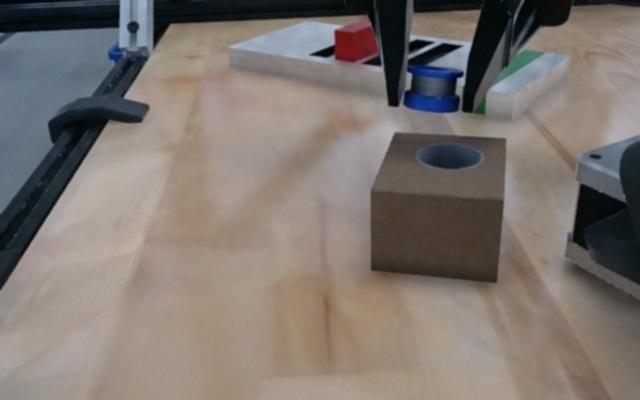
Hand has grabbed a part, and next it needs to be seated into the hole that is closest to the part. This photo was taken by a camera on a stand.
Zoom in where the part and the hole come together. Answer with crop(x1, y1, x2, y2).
crop(340, 70, 490, 220)
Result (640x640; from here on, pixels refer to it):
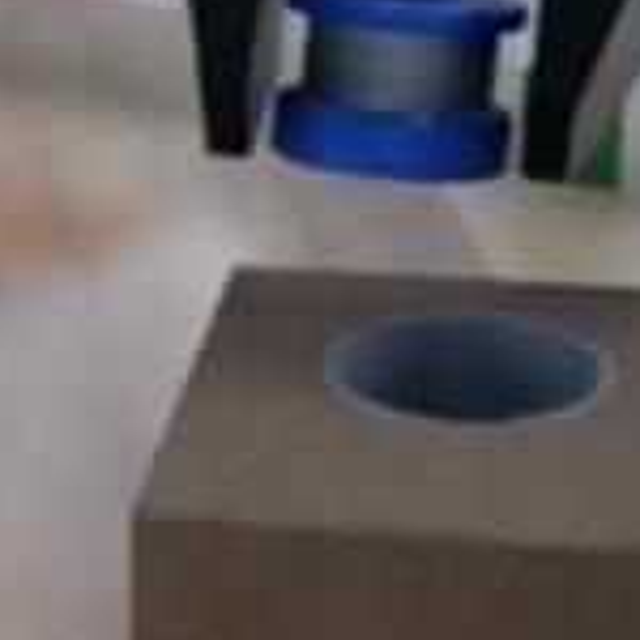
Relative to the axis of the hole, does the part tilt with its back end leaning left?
no
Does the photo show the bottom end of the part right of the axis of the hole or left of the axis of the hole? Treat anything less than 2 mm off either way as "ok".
left
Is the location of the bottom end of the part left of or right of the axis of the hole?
left
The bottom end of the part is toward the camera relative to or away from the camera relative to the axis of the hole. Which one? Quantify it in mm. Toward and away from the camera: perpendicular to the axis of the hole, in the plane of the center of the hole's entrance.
away, 5.7 mm
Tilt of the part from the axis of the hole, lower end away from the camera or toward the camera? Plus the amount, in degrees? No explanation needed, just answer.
toward, 10°
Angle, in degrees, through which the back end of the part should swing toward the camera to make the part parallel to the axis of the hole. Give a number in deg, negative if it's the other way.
10
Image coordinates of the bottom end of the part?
[387, 161]
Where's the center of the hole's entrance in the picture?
[467, 367]
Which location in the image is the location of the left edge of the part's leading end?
[268, 148]
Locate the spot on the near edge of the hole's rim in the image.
[467, 421]
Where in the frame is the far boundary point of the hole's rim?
[468, 318]
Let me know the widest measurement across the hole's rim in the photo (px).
269 px
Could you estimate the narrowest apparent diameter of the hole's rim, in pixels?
104 px
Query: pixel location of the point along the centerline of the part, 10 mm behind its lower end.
[401, 42]
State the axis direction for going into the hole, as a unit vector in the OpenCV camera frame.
[0.03, 0.89, 0.45]
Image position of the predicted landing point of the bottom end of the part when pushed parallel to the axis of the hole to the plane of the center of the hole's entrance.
[380, 339]
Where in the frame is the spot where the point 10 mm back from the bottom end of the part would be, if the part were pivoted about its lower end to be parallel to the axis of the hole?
[391, 46]
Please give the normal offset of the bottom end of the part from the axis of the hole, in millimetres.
9.4 mm
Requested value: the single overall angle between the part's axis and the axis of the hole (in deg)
11°
